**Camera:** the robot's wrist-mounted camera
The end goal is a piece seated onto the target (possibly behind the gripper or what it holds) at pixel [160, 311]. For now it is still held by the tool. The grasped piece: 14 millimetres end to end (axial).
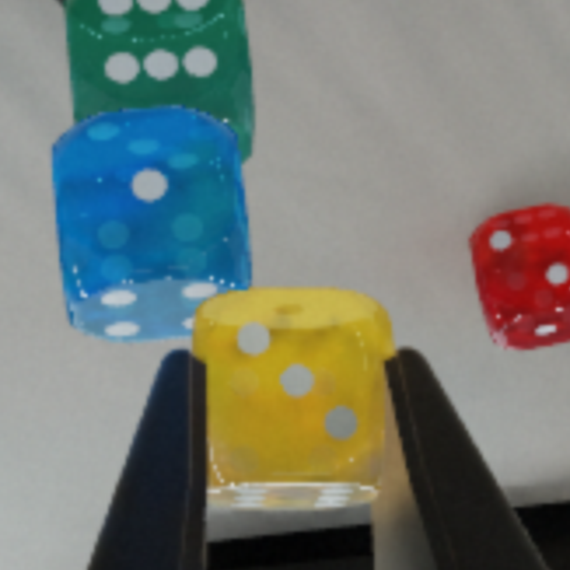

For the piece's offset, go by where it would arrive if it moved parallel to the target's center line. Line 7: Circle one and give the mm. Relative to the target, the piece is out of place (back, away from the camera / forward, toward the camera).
Forward, toward the camera, 3.1 mm
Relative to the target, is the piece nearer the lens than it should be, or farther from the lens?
Nearer
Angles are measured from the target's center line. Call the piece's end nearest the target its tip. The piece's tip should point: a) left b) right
a
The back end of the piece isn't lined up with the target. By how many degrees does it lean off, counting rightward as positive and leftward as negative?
-6°
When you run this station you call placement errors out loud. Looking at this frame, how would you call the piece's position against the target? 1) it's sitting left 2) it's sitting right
2
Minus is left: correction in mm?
-9.4 mm
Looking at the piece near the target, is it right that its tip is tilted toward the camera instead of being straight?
Yes
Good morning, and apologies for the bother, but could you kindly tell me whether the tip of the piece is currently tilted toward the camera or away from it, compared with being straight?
Toward
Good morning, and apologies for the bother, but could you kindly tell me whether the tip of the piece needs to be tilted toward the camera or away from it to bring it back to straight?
Away
